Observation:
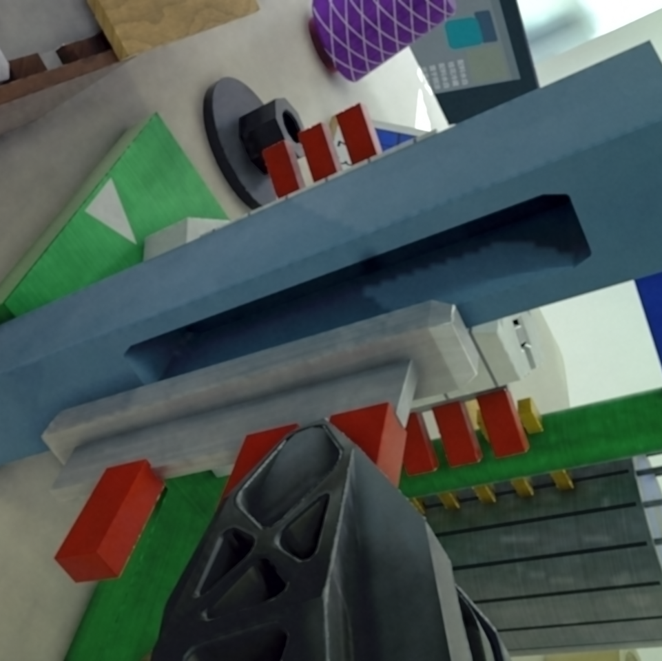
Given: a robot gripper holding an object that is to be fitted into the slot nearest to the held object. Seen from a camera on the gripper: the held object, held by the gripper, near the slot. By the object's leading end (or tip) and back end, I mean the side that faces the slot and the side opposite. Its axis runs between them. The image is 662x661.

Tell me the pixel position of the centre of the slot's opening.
(321, 312)
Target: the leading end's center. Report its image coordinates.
(236, 389)
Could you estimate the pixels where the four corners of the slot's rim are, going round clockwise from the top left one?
(118, 349), (565, 186), (595, 261), (154, 399)
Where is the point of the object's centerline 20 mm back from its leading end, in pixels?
(198, 471)
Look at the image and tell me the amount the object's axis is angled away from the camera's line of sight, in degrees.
44
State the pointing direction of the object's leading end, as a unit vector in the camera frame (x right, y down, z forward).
[0.29, -0.57, 0.77]
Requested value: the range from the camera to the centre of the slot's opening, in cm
12.7 cm
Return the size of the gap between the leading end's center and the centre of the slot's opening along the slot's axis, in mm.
7.9
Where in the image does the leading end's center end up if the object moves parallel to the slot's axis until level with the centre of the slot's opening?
(248, 362)
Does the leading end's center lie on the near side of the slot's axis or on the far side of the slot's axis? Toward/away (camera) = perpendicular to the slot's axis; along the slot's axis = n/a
Far side
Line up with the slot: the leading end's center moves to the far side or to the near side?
Near side
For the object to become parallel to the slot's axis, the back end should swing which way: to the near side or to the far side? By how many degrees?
1 degree to the near side
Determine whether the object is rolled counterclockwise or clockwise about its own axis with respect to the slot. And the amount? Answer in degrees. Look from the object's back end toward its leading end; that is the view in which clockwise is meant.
1 degree clockwise
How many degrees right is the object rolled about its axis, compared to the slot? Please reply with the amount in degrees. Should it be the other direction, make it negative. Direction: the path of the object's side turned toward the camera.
1
